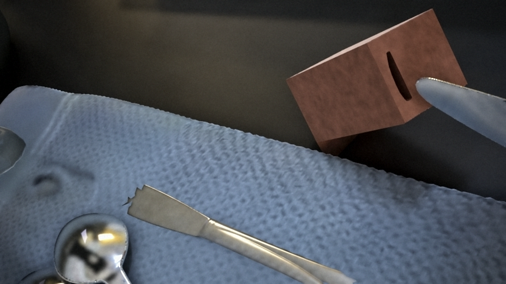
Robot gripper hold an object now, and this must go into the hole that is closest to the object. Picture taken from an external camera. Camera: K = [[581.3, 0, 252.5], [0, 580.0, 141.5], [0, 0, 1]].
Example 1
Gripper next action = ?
Swing the object's tail end 31° up in the image, pivoting on its leading end. Shift the object 4 mm up in the image. Then push it straight in.

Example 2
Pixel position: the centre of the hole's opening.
(397, 76)

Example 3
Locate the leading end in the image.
(415, 84)

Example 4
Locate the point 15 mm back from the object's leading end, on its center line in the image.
(449, 99)

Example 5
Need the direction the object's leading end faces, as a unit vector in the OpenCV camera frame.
[-0.49, -0.40, 0.77]

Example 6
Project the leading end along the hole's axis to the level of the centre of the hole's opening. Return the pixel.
(401, 88)
